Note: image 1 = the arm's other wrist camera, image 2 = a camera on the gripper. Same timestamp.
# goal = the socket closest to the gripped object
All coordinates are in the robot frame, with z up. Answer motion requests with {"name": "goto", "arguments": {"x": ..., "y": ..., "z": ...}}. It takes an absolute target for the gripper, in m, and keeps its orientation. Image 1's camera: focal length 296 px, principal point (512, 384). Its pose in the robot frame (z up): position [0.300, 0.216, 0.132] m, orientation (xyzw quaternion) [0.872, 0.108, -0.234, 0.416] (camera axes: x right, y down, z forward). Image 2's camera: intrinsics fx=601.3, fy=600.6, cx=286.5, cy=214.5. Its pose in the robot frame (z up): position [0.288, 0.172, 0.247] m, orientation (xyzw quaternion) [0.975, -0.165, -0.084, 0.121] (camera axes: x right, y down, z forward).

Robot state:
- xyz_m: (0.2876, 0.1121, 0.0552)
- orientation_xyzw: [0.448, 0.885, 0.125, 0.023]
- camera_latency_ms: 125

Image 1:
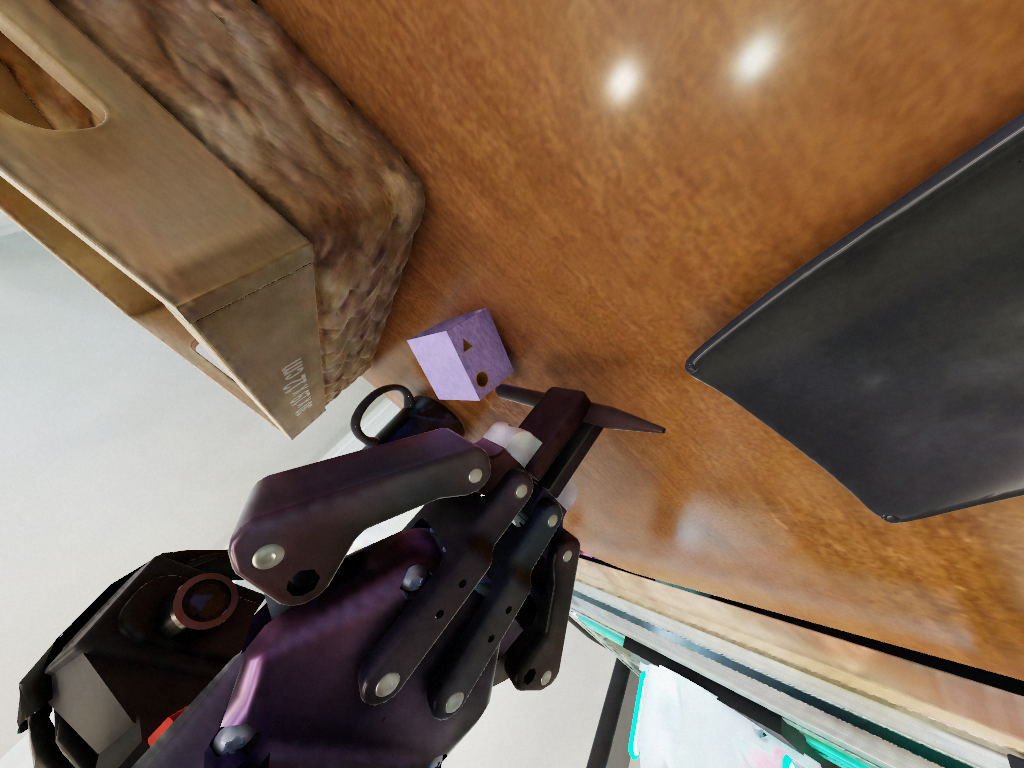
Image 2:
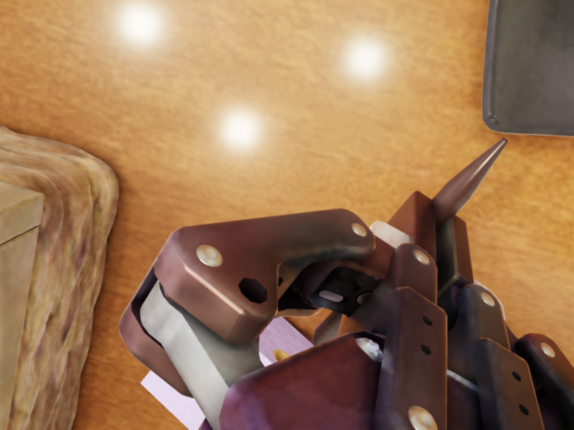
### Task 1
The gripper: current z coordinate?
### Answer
0.0552
